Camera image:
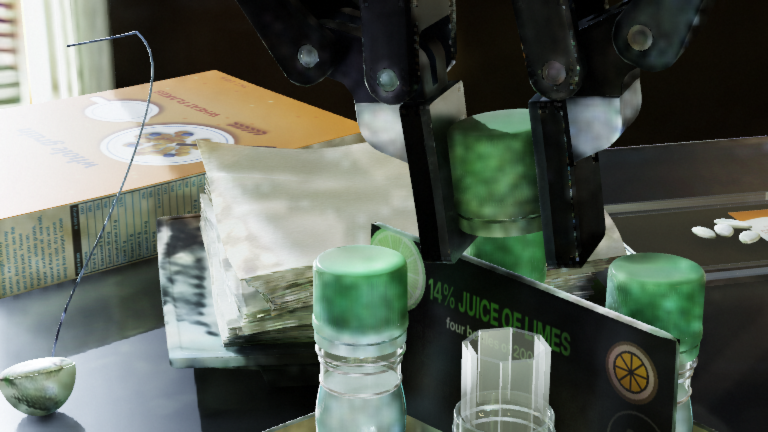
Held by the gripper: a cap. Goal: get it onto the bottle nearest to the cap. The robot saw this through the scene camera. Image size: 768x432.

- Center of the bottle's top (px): [506, 345]
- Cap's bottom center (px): [513, 219]
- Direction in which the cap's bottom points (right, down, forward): [0.14, 0.95, 0.29]
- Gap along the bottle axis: 31.3 mm
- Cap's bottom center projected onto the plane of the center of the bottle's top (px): [508, 345]
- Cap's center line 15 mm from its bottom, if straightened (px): [515, 155]
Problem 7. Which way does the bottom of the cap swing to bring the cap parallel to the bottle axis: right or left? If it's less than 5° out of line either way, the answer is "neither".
Left
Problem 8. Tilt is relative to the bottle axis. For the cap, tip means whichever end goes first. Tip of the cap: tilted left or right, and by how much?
Right by 8°
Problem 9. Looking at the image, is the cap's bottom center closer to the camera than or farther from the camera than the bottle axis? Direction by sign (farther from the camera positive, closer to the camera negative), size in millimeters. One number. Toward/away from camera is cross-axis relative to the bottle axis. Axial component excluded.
-0.1
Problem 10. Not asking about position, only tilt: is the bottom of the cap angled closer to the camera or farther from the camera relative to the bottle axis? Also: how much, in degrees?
1° closer
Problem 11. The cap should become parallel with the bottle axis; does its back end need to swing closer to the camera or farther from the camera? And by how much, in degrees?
1° closer
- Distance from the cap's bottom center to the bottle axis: 0.6 mm
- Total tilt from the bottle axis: 8°
